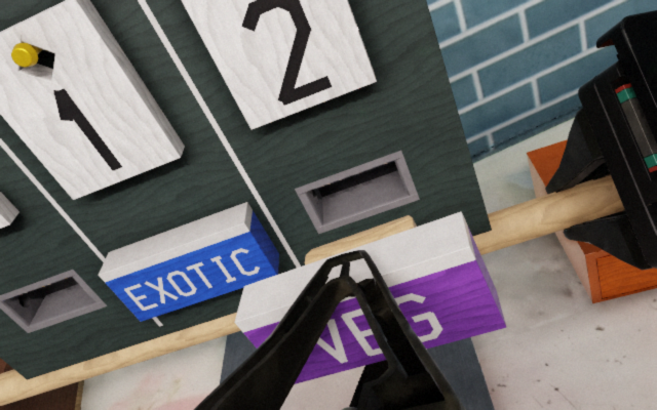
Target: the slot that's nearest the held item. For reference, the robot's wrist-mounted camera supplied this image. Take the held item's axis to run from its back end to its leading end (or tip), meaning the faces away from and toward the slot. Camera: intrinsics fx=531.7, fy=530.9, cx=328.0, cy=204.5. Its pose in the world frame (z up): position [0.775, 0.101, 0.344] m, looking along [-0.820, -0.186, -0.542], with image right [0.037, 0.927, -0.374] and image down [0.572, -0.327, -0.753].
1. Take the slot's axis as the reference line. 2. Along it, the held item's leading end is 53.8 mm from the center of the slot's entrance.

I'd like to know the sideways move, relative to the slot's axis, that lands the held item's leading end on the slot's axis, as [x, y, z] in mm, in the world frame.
[-0.1, -3.8, -13.0]
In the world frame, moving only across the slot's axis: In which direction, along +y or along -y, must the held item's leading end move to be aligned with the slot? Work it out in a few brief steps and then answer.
Move right ≈ -0.8 mm, along [0.00, 0.97, -0.22]
Move farther from the camera ≈ 13.6 mm, along [-0.01, -0.22, -0.97]
y: -0.8 × 0.97 + 13.6 × -0.22 = -3.8 mm
Answer: -y
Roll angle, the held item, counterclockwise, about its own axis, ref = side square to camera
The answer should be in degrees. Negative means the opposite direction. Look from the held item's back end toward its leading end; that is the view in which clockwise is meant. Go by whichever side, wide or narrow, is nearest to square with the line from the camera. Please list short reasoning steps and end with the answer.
Across its leading end, its midline runs from (320, 264) to (418, 230)
Square to the camera, that would run from (314, 247) to (422, 248)
So it's rolled about 24° counterclockwise
Answer: 24
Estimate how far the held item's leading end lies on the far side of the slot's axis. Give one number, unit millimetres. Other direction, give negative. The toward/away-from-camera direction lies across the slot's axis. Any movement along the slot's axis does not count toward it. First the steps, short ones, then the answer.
Leading end at (367, 247), slot at (357, 194)
Gap along the axis ≈ 53.8 mm
Pushed straight in, it lands at (355, 168)
Its miss has a component of 25.6 px closer to the camera
Scale that way ≈ 1.88 px/mm
Offset = 25.6 / 1.88 = 13.6 mm
Answer: -13.6
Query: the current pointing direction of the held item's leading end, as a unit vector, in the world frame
[-1.00, 0.09, -0.03]
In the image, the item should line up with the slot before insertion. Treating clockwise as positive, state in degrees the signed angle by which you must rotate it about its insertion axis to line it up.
+5°
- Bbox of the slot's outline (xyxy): [305, 160, 408, 225]
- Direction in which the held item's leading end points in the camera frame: [0.06, -0.58, 0.81]
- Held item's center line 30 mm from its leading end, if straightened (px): (377, 310)
